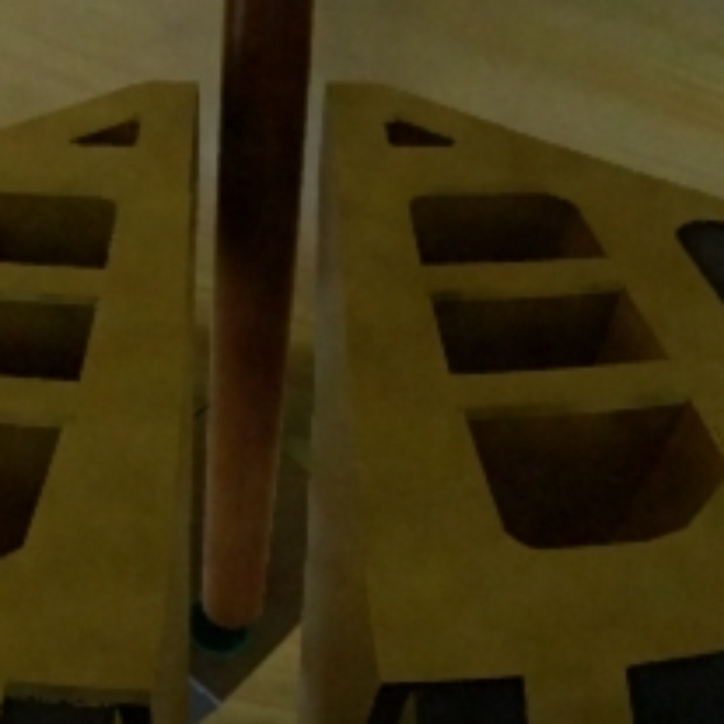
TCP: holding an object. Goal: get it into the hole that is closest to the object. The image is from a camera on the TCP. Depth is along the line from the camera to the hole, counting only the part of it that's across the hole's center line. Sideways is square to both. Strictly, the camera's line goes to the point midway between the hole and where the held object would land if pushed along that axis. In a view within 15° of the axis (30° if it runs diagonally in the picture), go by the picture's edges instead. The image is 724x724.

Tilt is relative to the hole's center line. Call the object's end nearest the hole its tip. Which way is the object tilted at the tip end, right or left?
Right
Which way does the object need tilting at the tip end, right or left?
Left
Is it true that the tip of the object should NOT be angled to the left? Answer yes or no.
no
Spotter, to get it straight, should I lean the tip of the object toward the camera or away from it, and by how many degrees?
Toward the camera, 19°
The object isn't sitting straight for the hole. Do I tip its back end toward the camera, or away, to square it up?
Away
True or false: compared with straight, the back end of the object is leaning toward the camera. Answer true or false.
true
